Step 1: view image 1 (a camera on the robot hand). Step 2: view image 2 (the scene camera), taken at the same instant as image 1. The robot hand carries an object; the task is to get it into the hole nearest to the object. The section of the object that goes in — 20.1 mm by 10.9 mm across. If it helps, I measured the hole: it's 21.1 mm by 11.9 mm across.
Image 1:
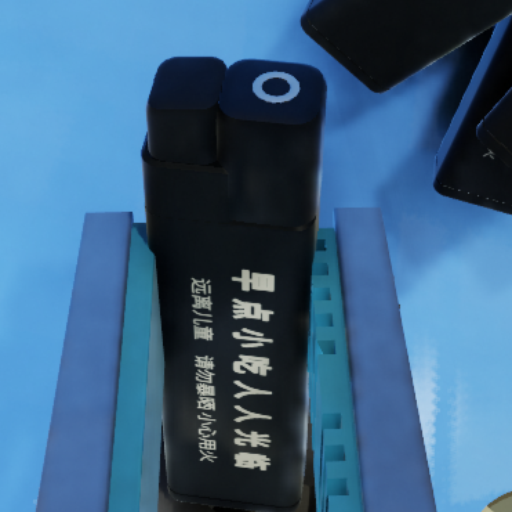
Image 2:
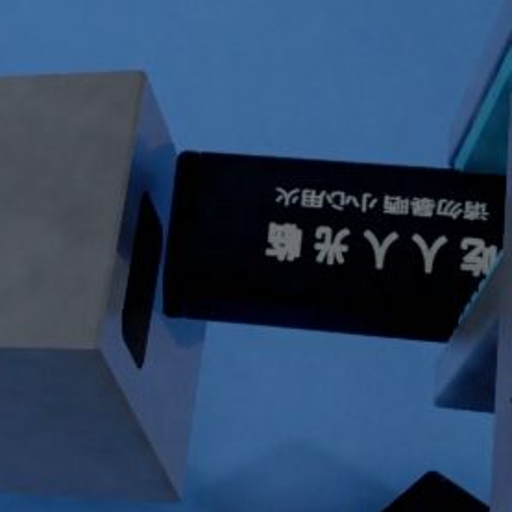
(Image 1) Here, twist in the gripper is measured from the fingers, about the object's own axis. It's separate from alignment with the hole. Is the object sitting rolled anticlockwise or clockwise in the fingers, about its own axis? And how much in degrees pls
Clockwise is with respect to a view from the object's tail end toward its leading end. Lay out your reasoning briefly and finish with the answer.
Across its leading end, its midline runs from (172, 470) to (303, 487)
Square in the fingers, that would run from (170, 480) to (303, 477)
So it's rolled about 9° clockwise
So: Clockwise, 9°
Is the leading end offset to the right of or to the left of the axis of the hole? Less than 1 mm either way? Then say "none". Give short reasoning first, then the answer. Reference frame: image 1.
Leading end at (237, 478), hole at (277, 482)
Gap along the axis ≈ 2.8 mm
Pushed straight in, it lands at (237, 485)
Its miss has a component of 40.0 px to the left
Scale that way ≈ 6.51 px/mm
Offset = 40.0 / 6.51 = 6.1 mm
So: Left
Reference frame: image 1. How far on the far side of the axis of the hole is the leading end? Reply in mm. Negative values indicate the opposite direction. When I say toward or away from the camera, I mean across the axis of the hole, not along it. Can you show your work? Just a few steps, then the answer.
Image 1: leading end at (237, 478), hole at (277, 482)
Image 2: leading end at (169, 232), hole at (142, 279)
Let g be the gap along the axis, d the offset away from image 1's camera, and s the offset to the right in image 1
s ≈ -6.2 mm
In image 1 it looks 0.3 mm out along the axis: 0.33 g + 0.94 d + 0.04 s = 0.3
In image 2 it looks 3.2 mm out along the axis: 0.96 g + 0.25 d - 0.09 s = 3.2
Solving: g = 2.9 mm, d = -0.4 mm
So: -0.4
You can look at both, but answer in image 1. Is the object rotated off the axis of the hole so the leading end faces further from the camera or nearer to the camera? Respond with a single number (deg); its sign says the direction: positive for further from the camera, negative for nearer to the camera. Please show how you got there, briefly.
Leading end at (237, 478)
50 mm back along its center line: (234, 257)
If it were straight, that would be at (230, 332)
The difference has a component of 78.7 px further from the camera
At about 7.38 px/mm, that's 78.7 / 7.38 = 10.7 mm
Its tail end leans asin(10.7 / 50) = 12° that way, so its leading end points nearer to the camera
So: -12
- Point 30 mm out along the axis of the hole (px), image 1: (280, 404)
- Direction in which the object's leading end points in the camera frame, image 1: [-0.01, 0.74, 0.67]
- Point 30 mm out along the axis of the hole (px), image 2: (393, 281)
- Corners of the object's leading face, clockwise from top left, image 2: (178, 141), (177, 187), (160, 323), (159, 282)
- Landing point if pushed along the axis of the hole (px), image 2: (147, 233)
